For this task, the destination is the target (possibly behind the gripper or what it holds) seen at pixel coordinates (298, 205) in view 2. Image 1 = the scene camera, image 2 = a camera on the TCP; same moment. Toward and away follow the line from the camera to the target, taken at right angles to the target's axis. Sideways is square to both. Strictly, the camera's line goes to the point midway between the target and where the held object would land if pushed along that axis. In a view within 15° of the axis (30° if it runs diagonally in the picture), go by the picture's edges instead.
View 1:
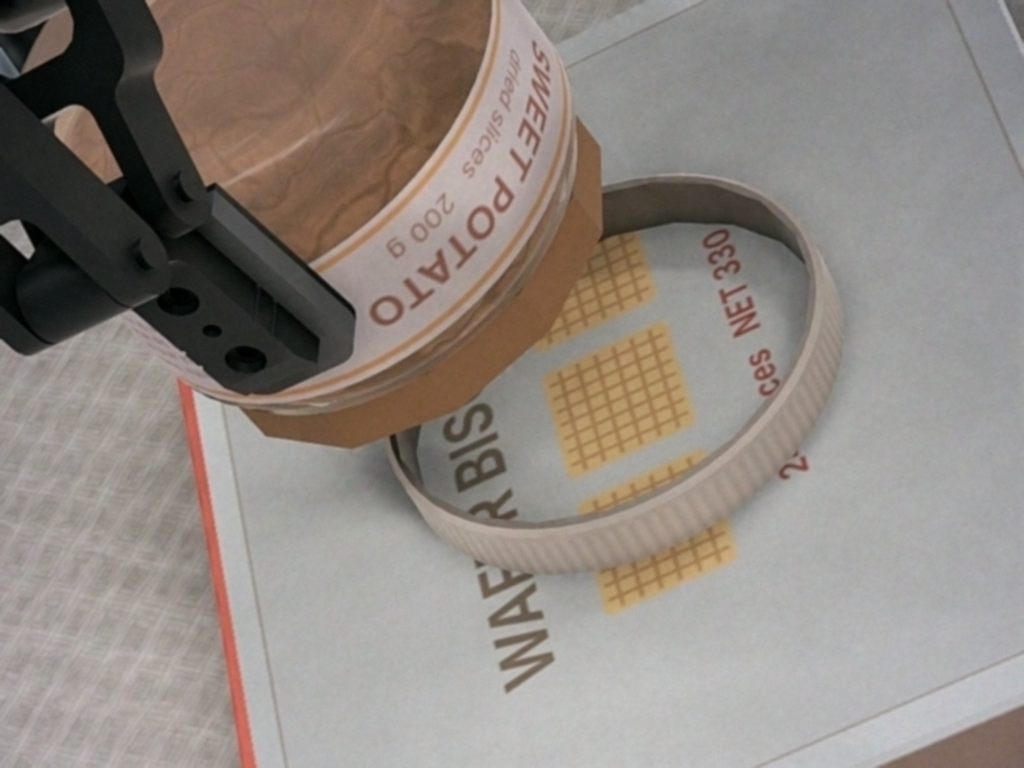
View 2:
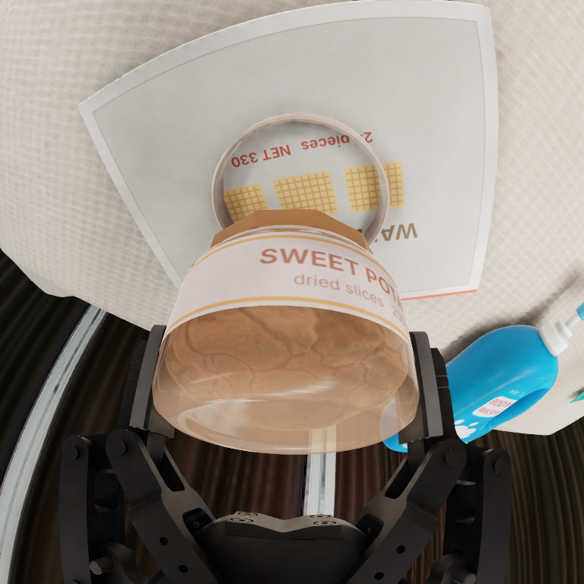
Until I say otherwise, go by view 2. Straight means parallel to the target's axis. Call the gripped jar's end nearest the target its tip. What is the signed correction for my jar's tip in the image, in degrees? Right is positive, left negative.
4°

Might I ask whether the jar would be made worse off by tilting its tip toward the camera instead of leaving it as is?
Yes

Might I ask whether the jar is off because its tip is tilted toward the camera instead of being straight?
Yes

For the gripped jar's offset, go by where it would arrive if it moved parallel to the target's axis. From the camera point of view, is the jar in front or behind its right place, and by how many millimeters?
Behind, 23 mm

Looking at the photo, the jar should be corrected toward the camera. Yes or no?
Yes

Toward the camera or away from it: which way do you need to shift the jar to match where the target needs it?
Toward
